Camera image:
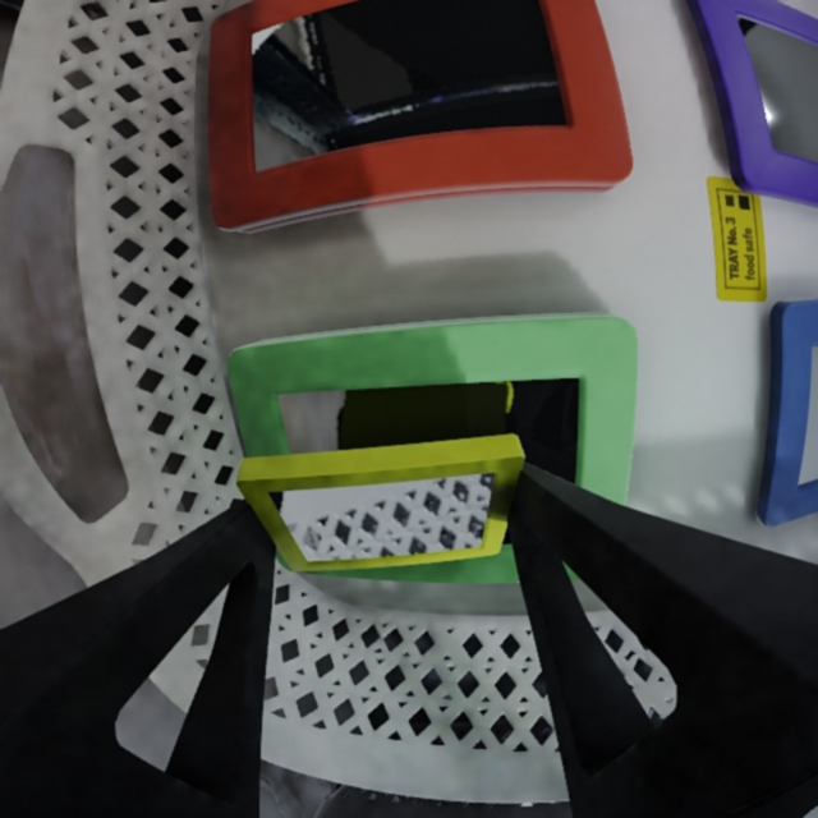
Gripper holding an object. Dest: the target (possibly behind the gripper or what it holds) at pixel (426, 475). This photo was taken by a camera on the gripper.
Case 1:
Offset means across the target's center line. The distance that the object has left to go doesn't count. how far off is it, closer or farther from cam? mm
farther, 2 mm
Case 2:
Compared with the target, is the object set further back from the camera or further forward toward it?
Further back
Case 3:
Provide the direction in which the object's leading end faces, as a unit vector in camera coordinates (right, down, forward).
[-0.08, -0.69, 0.72]
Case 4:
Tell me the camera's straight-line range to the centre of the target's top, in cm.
10.4 cm
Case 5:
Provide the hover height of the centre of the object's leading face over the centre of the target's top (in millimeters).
16 mm
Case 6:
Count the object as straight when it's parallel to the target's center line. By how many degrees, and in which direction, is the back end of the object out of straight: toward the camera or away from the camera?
20°, away from the camera
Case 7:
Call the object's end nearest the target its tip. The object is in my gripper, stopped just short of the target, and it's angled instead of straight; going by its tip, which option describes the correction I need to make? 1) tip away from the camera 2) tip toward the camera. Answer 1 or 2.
1
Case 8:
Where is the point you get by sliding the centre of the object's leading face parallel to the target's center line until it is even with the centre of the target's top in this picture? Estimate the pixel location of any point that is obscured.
(400, 474)
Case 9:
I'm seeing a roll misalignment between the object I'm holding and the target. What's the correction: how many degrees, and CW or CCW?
5° CCW
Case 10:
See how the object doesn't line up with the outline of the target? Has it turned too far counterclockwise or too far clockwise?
clockwise
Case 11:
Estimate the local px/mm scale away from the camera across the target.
3.5
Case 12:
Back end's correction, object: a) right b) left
b
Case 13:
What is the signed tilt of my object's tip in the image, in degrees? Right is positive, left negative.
-22°
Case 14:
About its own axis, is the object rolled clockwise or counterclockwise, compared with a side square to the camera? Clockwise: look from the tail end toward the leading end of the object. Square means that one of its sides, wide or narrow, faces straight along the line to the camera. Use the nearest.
counterclockwise
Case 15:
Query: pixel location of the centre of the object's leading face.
(386, 505)
